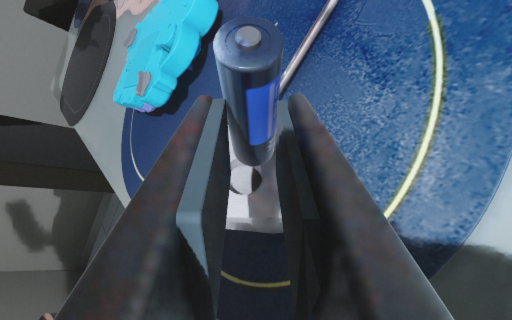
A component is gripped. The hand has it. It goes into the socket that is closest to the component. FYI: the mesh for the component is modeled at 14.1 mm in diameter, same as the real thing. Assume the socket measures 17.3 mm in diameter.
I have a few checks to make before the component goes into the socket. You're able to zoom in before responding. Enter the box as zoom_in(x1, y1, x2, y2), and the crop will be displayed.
zoom_in(140, 20, 360, 240)
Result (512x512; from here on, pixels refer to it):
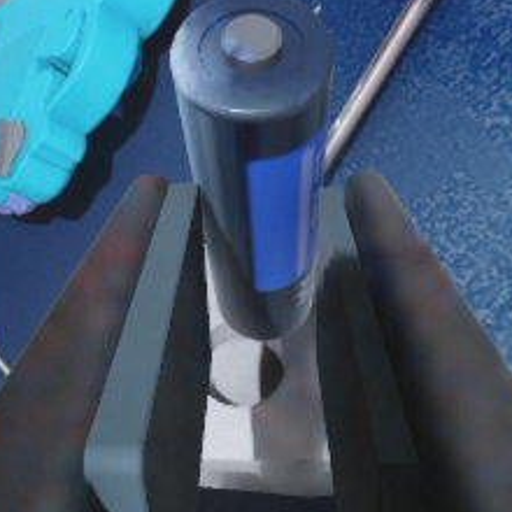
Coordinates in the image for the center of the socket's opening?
[240, 362]
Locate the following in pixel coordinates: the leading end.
[264, 298]
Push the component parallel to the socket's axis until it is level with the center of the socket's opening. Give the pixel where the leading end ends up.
[268, 362]
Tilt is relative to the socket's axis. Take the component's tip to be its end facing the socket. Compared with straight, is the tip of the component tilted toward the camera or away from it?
The tip is tilted 4.1° toward the camera.
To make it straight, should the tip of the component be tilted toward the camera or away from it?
The tip should be tilted 4.1° away from the camera.
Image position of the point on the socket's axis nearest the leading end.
[227, 299]
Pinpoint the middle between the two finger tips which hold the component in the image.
[260, 274]
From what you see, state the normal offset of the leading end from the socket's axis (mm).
5.4 mm
